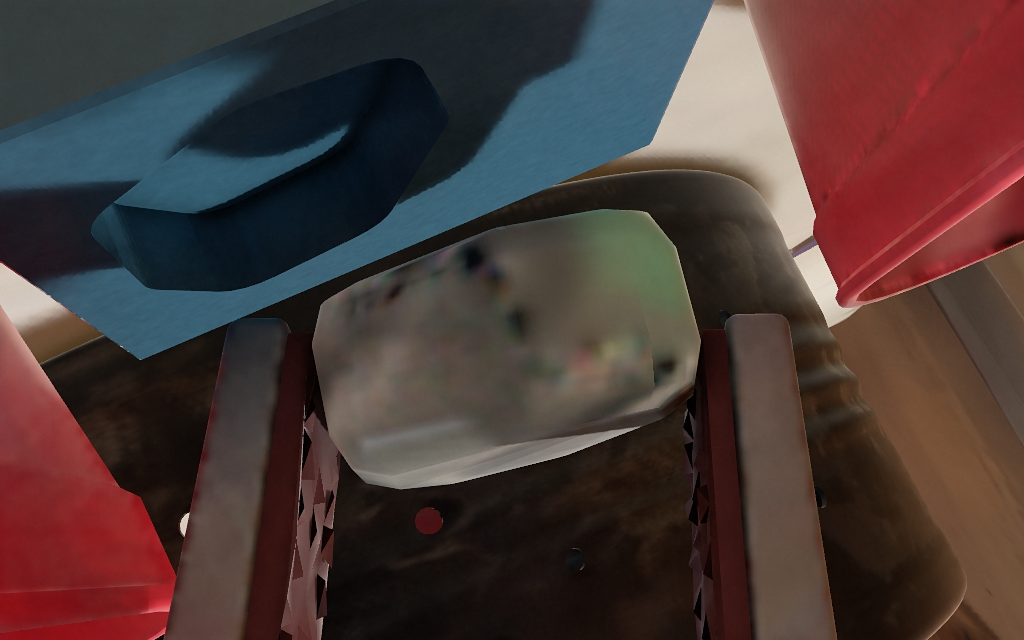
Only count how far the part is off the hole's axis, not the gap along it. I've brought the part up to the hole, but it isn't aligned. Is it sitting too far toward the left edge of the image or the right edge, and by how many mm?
The right edge, 14.2 mm
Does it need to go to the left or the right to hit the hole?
left
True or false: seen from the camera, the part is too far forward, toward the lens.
True
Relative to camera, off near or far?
Near
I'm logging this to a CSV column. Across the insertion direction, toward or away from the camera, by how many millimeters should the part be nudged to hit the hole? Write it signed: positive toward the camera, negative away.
-1.4
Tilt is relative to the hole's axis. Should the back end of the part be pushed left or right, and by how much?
Right, 12°
